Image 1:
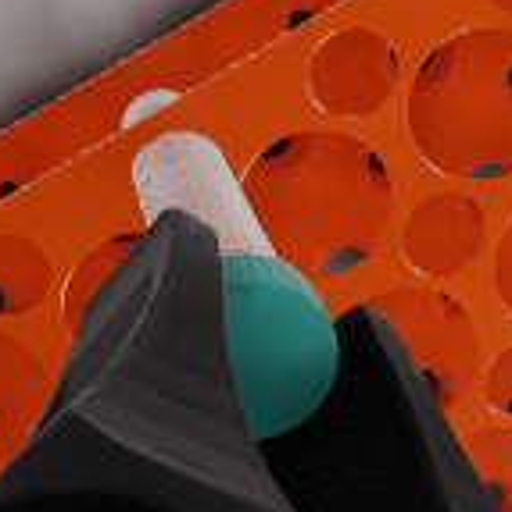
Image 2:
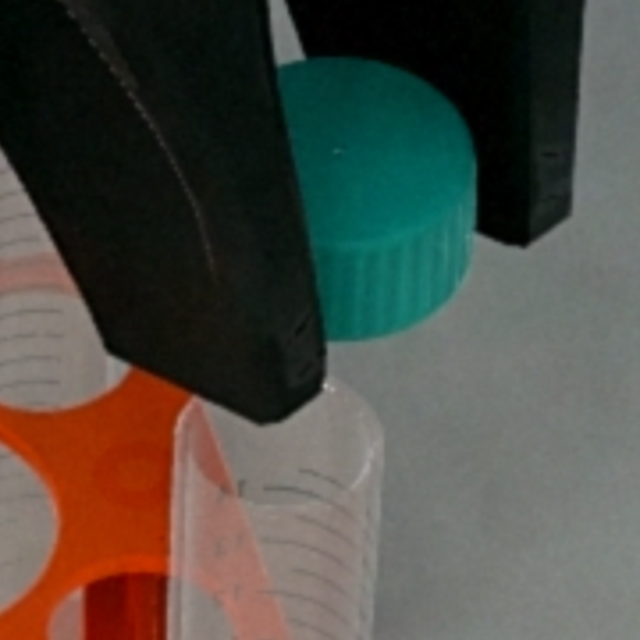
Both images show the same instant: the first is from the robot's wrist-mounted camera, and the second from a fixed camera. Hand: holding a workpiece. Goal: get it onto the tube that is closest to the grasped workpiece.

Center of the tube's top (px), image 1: [229, 295]
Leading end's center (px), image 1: [239, 331]
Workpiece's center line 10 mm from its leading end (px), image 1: [253, 363]
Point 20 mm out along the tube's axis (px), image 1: [251, 351]
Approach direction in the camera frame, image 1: [-0.11, -0.16, 0.98]
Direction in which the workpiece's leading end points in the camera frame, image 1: [-0.13, -0.16, 0.98]
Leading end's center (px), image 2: [334, 244]
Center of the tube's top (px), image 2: [279, 440]
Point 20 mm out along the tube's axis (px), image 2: [288, 260]
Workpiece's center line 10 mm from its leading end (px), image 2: [338, 152]
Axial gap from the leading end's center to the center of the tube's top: 21.0 mm
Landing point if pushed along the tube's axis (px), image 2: [324, 434]
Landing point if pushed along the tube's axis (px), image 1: [218, 274]
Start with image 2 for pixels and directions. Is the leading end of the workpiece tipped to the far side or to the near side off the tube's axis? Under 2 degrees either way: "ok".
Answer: ok
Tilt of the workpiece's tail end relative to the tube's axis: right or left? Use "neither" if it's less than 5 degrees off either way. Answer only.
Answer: neither
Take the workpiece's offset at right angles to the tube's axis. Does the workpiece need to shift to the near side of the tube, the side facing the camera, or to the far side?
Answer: near
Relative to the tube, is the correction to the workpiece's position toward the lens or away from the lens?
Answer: Toward the lens
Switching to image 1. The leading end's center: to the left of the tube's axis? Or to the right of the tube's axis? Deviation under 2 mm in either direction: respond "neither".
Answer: neither
